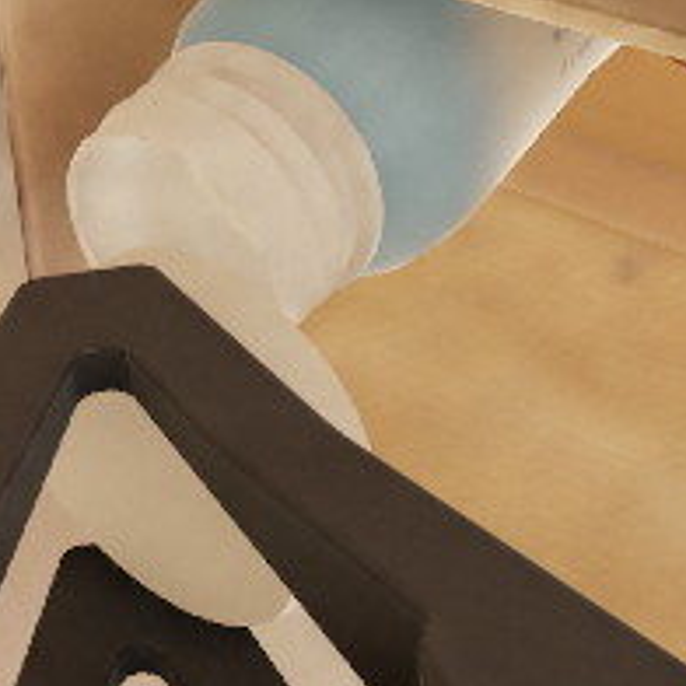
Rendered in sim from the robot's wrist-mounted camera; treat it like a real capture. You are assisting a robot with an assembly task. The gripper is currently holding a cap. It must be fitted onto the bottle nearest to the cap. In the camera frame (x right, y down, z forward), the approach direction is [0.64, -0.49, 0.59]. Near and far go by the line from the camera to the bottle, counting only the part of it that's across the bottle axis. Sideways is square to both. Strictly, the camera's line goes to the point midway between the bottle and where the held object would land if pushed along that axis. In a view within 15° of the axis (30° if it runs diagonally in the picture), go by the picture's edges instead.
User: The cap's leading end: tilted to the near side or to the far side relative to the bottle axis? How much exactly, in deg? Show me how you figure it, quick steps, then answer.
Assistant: Leading end at (219, 400)
10 mm back along its center line: (163, 455)
If it were straight, that would be at (164, 455)
The difference has a component of 1.3 px to the far side
At about 4.74 px/mm, that's 1.3 / 4.74 = 0.3 mm
Its tail end leans asin(0.3 / 10) = 2° that way, so its leading end points to the near side
So: near side, 2°
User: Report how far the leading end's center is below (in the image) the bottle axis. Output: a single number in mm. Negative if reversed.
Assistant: +17.6
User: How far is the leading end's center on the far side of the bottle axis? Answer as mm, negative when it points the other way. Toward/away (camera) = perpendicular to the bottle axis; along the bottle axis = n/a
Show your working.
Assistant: Leading end at (219, 400), bottle at (166, 248)
Gap along the axis ≈ 16.9 mm
Pushed straight on, it lands at (303, 318)
Its miss has a component of 54.4 px to the near side
Scale that way ≈ 4.91 px/mm
Offset = 54.4 / 4.91 = 11.1 mm
So: -11.1
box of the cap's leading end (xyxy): [84, 245, 375, 548]
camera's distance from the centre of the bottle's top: 17.9 cm
